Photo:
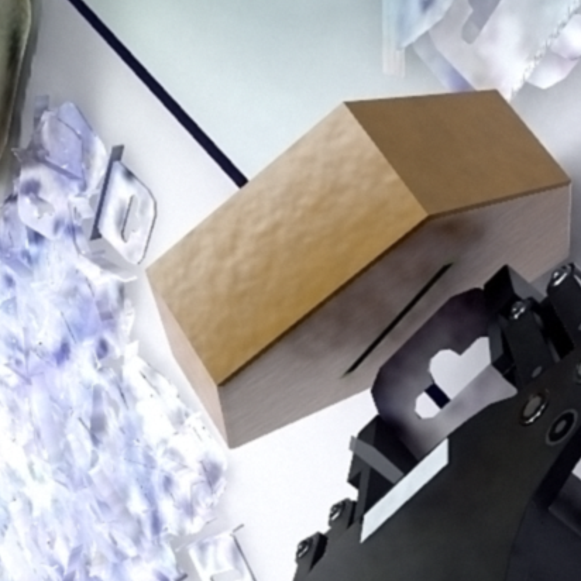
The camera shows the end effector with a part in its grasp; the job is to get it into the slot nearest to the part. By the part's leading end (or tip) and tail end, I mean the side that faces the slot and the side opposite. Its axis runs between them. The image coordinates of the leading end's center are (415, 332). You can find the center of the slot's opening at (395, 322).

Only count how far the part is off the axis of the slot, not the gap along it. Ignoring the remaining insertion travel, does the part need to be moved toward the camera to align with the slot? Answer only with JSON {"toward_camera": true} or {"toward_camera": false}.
{"toward_camera": true}

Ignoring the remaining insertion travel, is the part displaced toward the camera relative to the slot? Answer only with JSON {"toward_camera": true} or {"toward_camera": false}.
{"toward_camera": false}

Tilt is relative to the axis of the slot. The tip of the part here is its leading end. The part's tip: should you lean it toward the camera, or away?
away

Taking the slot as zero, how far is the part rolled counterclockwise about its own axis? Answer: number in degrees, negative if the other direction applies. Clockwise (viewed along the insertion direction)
-20

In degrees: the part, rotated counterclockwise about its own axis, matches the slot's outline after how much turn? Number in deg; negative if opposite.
+20

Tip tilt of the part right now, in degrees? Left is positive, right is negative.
+6°
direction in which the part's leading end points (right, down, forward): [-0.65, -0.72, 0.23]
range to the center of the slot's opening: 19.2 cm
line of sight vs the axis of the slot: 76°
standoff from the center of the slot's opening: 3 mm
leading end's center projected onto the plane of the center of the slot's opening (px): (408, 322)
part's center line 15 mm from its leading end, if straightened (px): (454, 386)
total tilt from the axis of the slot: 7°
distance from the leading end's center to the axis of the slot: 8 mm
